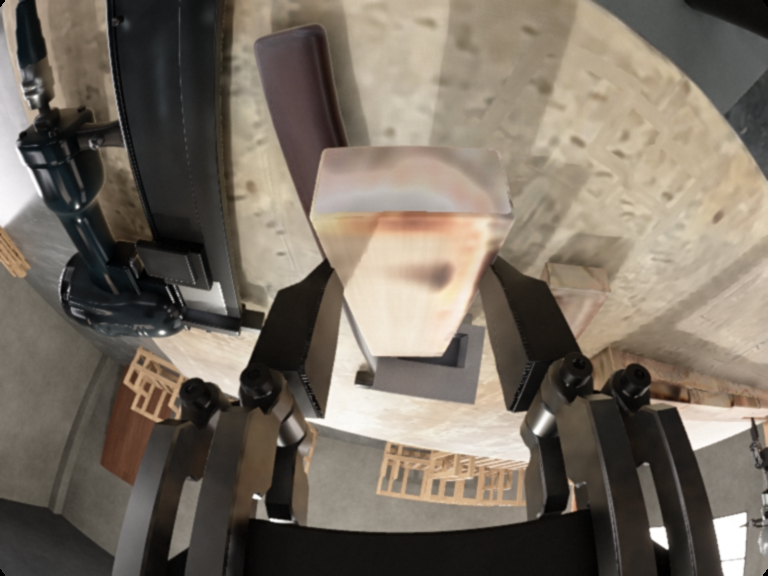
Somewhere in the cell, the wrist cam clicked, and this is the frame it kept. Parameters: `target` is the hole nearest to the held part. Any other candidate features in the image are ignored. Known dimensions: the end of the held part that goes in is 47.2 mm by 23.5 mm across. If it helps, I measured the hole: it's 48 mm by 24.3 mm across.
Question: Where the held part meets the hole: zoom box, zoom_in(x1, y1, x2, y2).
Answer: zoom_in(240, 180, 530, 470)
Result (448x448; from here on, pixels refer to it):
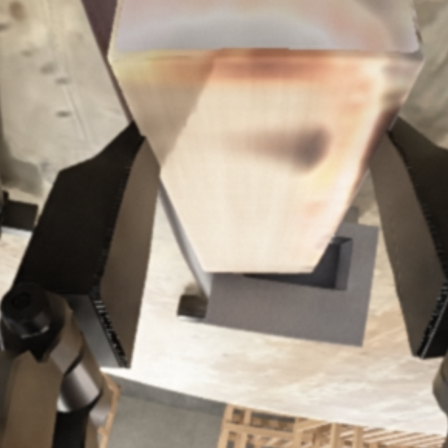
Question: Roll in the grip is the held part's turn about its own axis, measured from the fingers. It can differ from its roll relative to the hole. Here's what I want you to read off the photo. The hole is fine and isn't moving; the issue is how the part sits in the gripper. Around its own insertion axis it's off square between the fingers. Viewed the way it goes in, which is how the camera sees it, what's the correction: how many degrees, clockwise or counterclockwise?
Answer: 1.9 degrees counterclockwise
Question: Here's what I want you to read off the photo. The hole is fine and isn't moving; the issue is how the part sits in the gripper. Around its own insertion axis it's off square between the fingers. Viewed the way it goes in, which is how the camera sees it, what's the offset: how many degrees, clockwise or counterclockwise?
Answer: 1.9 degrees clockwise
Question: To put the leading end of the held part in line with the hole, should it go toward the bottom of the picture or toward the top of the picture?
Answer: down
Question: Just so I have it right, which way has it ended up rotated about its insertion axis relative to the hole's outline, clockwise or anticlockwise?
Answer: Anticlockwise
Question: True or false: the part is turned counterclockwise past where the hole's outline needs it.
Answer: True
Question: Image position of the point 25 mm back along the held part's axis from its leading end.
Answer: (259, 231)
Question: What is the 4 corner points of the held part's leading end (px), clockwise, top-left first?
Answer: (205, 220), (311, 220), (312, 272), (203, 272)
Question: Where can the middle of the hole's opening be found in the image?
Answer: (298, 257)
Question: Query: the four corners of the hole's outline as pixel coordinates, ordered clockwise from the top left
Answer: (249, 222), (353, 238), (346, 291), (240, 276)
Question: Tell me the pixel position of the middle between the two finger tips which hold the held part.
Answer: (262, 106)
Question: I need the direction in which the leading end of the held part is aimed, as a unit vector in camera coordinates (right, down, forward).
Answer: [0.06, 0.39, 0.92]
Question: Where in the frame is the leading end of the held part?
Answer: (258, 246)
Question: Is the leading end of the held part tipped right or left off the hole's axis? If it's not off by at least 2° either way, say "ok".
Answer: ok
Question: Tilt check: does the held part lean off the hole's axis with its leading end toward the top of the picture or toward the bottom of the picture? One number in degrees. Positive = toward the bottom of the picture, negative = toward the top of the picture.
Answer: 9.9
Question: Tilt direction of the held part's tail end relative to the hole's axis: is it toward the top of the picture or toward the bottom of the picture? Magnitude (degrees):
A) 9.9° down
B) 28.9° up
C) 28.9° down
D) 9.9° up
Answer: D
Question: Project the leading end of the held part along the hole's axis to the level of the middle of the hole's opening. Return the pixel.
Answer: (258, 247)
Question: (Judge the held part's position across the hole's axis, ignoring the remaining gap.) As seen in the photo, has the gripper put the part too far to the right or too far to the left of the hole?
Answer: It has put it too far to the left.
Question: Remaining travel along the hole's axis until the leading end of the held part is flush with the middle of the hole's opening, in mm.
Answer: Can't tell exactly from nearly end-on: probably 0 to 15 mm. A look from the side would help.
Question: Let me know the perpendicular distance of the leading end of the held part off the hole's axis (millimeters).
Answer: 18.4
